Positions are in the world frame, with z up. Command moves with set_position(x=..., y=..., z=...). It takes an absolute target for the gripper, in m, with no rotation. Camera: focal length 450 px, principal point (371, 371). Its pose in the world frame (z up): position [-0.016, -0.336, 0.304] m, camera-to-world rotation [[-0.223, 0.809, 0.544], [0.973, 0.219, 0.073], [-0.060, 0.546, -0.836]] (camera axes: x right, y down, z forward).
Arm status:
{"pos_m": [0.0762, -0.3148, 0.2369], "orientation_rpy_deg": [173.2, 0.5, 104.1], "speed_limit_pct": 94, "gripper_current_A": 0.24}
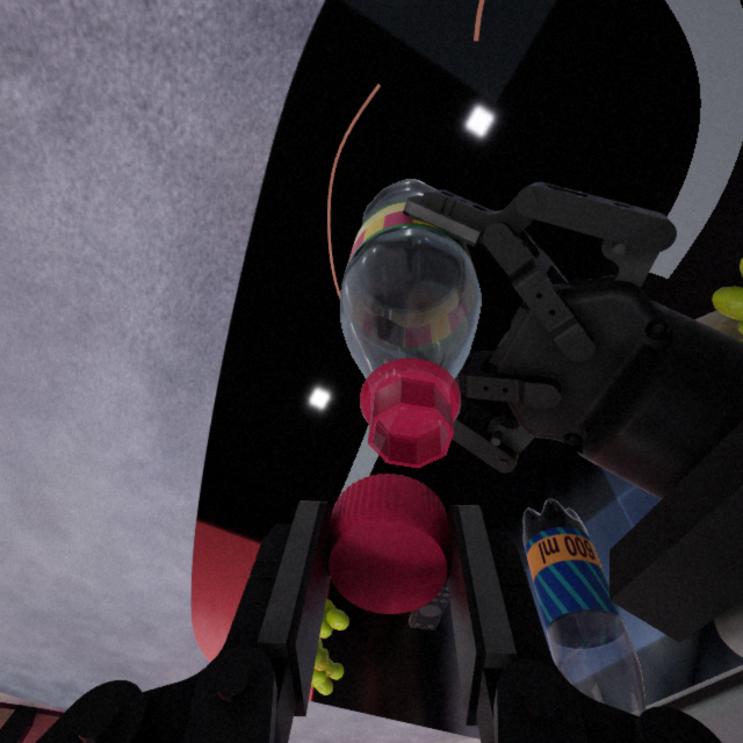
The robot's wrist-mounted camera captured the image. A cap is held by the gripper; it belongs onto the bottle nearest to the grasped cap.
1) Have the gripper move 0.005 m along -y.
set_position(x=0.0762, y=-0.3198, z=0.2369)

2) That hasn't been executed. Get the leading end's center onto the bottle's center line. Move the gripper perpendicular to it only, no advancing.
set_position(x=0.0639, y=-0.3122, z=0.2369)
